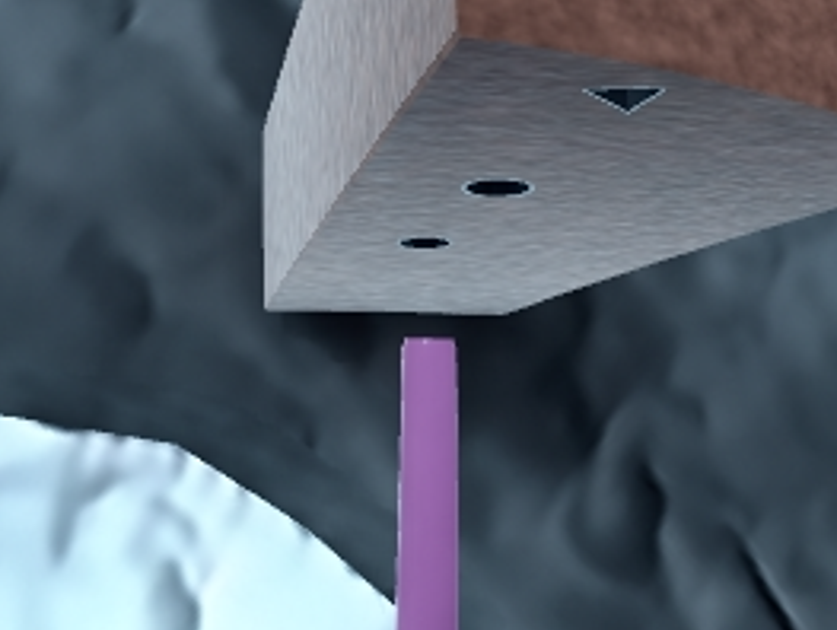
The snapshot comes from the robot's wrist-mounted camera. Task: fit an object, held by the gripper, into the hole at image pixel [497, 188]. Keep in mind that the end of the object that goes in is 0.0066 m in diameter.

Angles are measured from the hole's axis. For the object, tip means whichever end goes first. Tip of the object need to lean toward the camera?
No

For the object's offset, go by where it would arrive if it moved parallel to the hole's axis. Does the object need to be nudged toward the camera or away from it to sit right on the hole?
Away from it

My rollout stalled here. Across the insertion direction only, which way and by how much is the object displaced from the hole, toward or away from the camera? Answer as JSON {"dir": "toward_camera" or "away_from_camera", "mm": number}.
{"dir": "toward_camera", "mm": 8}

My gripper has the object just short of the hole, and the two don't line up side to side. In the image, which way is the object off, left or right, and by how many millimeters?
Left, 8 mm

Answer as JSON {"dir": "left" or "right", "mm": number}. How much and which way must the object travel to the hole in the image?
{"dir": "right", "mm": 8}

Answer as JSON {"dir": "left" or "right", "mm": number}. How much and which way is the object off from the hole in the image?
{"dir": "left", "mm": 8}
